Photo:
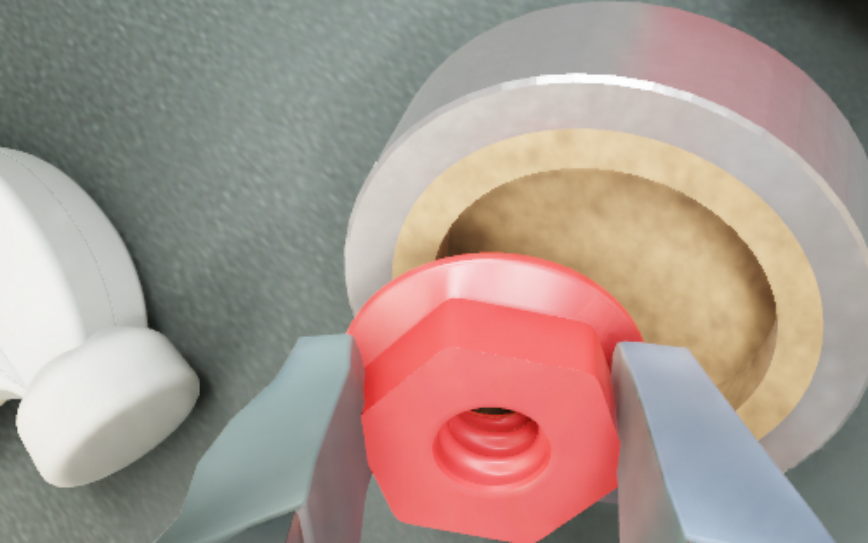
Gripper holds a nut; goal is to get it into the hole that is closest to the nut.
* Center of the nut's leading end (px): [493, 373]
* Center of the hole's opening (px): [598, 316]
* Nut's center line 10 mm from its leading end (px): [492, 434]
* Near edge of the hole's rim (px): [646, 178]
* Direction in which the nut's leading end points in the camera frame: [0.04, -0.58, 0.81]
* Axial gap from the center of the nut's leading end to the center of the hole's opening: 0.0066 m
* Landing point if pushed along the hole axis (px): [506, 337]
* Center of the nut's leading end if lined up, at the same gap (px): [588, 352]

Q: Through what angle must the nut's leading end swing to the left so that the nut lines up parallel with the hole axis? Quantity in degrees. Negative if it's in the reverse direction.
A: -12.2

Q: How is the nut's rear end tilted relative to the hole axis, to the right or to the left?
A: Right

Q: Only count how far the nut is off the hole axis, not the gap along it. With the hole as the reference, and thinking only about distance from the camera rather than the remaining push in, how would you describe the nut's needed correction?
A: Closer to the camera

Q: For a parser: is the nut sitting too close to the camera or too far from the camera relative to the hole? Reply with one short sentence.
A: It is too far from the camera.
